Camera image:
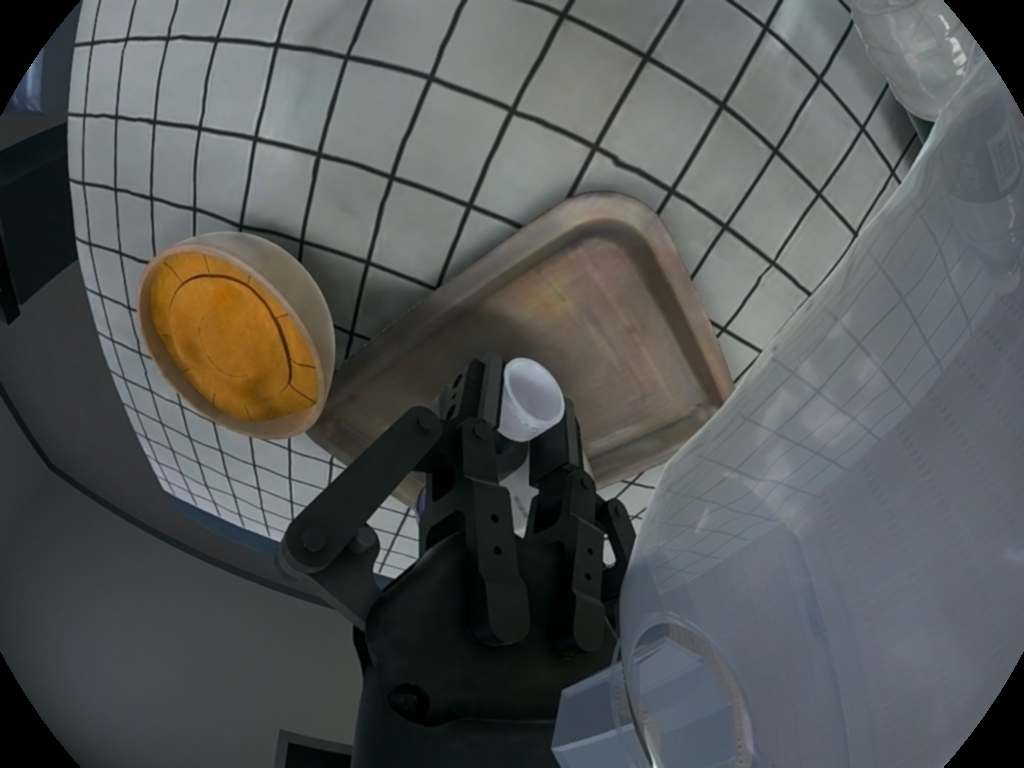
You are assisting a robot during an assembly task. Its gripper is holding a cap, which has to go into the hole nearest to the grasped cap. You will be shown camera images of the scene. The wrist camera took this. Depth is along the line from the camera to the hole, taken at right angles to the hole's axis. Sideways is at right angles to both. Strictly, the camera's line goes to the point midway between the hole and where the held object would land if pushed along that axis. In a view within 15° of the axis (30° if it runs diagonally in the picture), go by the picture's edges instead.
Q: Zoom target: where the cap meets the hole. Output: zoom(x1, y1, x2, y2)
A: zoom(440, 340, 580, 480)
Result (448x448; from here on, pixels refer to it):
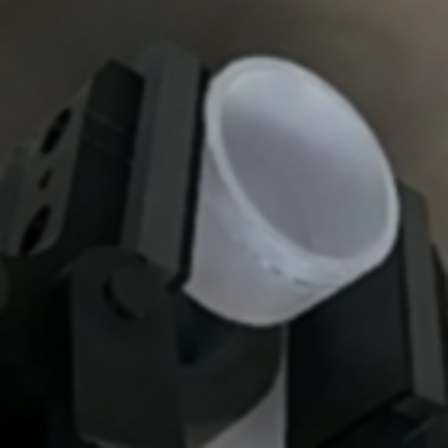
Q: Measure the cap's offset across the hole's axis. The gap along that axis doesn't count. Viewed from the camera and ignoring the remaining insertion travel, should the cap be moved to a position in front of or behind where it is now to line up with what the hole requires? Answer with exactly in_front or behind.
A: behind
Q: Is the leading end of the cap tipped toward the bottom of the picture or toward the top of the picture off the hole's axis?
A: up
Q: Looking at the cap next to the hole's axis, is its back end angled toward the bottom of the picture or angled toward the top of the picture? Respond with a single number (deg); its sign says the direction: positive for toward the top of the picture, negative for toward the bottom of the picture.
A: -4
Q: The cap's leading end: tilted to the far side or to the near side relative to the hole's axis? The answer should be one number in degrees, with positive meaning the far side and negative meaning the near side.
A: 6
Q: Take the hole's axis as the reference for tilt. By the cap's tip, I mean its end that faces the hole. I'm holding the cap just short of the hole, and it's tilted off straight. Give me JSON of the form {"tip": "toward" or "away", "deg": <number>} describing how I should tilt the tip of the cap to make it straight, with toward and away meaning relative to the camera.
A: {"tip": "toward", "deg": 6}
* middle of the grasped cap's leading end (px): (227, 222)
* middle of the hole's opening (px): (148, 266)
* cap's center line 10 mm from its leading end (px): (274, 186)
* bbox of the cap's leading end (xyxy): [130, 122, 315, 328]
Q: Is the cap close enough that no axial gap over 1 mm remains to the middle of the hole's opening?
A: no
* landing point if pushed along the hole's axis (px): (155, 288)
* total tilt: 8°
